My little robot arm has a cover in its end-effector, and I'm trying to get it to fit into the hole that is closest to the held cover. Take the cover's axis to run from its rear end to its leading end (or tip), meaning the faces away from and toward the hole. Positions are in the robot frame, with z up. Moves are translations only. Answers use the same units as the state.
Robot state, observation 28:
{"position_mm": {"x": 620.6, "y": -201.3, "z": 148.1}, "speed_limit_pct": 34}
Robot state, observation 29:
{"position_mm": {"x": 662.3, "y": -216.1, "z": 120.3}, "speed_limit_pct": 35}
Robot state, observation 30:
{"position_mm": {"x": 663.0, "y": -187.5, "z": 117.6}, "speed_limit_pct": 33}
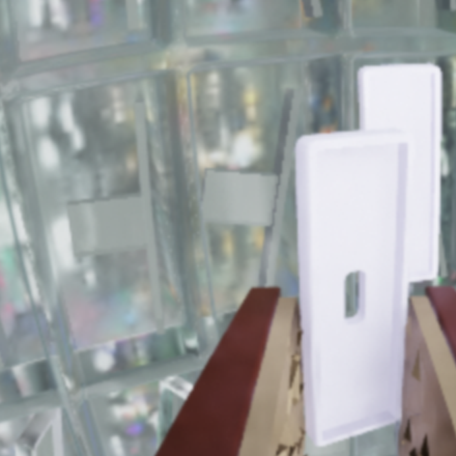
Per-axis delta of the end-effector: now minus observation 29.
{"x": 0.7, "y": 28.6, "z": -2.7}
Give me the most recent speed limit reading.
33%
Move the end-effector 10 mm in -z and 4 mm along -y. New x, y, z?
{"x": 663.0, "y": -191.5, "z": 107.6}
